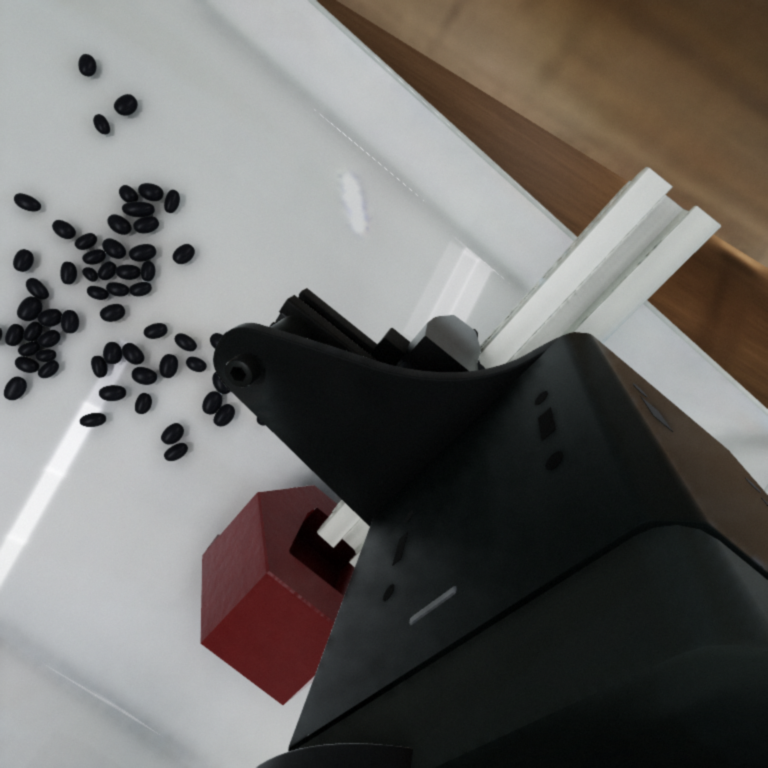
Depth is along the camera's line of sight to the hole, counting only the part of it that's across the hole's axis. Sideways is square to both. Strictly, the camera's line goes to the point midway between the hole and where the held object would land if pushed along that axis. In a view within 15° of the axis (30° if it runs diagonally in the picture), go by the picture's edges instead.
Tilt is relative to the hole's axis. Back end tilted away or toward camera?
toward
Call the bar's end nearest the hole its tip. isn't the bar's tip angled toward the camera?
no
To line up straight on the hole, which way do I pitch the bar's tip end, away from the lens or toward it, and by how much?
Toward the lens, 5°
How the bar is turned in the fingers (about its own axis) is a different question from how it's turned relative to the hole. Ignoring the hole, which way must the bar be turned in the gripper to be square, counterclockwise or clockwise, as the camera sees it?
It must be turned counterclockwise in the gripper.
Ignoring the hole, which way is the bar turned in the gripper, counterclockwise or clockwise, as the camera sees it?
It's turned clockwise in the gripper.
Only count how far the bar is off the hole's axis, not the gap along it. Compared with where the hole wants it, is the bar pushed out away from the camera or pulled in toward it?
Pushed out
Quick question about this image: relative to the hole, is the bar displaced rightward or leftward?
It's displaced rightward.
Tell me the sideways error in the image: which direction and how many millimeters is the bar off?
Right, 2 mm
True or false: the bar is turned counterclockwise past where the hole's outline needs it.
False
